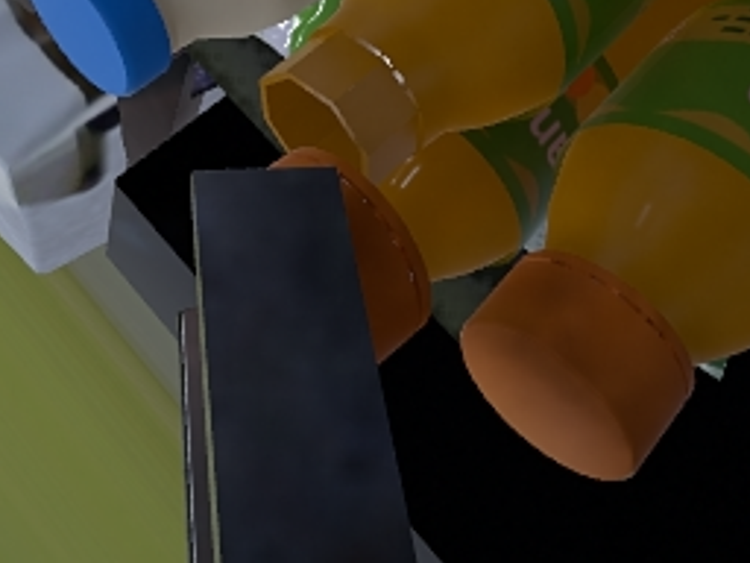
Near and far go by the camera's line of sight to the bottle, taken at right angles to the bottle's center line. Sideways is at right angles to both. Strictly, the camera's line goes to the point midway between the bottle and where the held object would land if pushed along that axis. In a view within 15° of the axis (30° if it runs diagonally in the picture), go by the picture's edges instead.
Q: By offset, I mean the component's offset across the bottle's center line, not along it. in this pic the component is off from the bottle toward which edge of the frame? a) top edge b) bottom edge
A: b

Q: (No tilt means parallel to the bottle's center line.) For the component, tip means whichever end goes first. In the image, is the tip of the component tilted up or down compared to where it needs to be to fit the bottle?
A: down

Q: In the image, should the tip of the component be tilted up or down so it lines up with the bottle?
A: up

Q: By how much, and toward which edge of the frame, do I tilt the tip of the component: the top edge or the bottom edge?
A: 6° toward the top edge

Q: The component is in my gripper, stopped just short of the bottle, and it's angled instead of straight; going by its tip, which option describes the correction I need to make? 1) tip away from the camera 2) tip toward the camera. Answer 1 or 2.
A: 2

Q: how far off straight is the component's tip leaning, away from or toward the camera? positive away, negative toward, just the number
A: +4°

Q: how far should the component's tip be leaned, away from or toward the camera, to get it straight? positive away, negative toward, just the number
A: -4°

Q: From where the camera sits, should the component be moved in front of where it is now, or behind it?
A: behind

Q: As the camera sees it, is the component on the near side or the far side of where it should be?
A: the near side

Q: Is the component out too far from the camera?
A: No
